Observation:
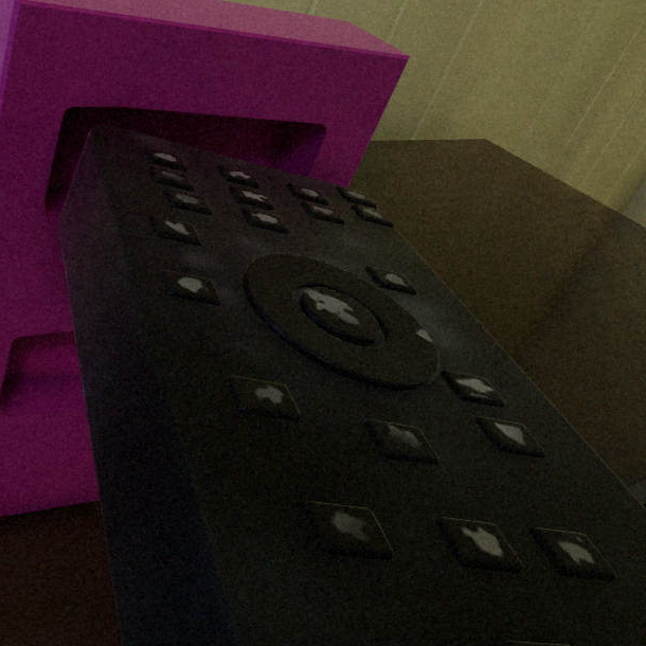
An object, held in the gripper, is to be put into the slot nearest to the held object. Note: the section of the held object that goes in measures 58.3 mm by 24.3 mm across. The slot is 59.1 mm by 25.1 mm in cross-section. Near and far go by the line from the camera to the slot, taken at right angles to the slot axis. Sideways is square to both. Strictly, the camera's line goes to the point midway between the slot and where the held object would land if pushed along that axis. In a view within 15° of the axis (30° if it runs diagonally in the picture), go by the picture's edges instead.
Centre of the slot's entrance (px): (190, 172)
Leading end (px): (210, 205)
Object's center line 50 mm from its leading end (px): (301, 381)
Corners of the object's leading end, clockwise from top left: (97, 118), (355, 186), (305, 277), (61, 223)
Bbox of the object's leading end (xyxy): [61, 118, 355, 277]
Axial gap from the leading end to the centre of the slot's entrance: 7.3 mm
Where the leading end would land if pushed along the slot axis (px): (194, 186)
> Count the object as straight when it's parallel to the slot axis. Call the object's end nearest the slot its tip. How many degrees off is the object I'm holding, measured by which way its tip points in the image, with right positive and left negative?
8°
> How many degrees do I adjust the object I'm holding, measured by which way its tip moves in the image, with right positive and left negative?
-8°
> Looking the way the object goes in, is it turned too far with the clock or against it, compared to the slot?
With it
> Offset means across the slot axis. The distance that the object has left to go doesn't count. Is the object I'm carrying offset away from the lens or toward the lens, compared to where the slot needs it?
It's offset away from the lens.
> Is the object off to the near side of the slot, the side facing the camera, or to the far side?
far
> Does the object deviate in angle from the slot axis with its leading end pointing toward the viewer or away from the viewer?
Away
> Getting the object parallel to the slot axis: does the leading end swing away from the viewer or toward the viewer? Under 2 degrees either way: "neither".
Toward
